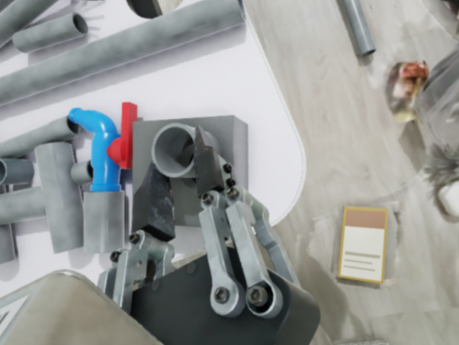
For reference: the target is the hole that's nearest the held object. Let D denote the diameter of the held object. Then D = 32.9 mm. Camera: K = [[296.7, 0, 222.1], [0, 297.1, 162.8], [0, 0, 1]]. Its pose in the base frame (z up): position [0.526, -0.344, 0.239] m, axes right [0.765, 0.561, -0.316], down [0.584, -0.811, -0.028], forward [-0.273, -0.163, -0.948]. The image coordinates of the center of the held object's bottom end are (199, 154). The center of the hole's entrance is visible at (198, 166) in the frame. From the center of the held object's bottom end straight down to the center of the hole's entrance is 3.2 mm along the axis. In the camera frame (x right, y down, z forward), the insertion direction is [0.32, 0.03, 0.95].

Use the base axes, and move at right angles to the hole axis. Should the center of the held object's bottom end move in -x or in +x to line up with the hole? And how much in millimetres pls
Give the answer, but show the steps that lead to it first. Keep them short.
Move down in the image ≈ 8.7 mm, along [0.51, -0.86, 0.00]
Move away from the camera ≈ 1.0 mm, along [-0.86, -0.51, 0.00]
x: 8.7 × 0.51 + 1.0 × -0.86 = 3.6 mm
Answer: +x, 3.6 mm
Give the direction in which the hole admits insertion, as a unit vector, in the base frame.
[0.00, 0.00, -1.00]
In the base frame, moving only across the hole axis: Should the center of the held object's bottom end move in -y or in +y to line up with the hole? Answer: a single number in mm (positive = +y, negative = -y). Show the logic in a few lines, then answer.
Move down in the image ≈ 8.7 mm, along [0.51, -0.86, 0.00]
Move away from the camera ≈ 1.0 mm, along [-0.86, -0.51, 0.00]
y: 8.7 × -0.86 + 1.0 × -0.51 = -8.0 mm
Answer: -8.0
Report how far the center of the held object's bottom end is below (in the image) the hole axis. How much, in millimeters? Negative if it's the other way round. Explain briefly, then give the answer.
Leading end at (199, 154), hole at (198, 166)
Gap along the axis ≈ 3.2 mm
Pushed straight in, it lands at (200, 154)
Its miss has a component of 12.1 px up in the image
Scale that way ≈ 1.4 px/mm
Offset = 12.1 / 1.4 = 8.6 mm
Answer: -8.6
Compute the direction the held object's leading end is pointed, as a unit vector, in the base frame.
[0.07, 0.03, -1.00]
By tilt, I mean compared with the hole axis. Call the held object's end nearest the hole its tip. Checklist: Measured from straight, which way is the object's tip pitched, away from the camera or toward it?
The tip is pitched 4° toward the camera.
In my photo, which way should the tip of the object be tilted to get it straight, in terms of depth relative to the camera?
Away from the camera
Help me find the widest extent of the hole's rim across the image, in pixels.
47 px
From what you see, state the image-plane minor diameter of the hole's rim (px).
43 px
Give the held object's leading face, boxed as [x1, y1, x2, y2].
[178, 130, 220, 177]
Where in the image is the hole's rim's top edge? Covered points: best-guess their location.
(200, 143)
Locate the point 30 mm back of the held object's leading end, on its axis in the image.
(176, 150)
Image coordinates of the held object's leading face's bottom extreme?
(196, 177)
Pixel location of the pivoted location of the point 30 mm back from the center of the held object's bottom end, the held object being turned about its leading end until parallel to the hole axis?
(179, 151)
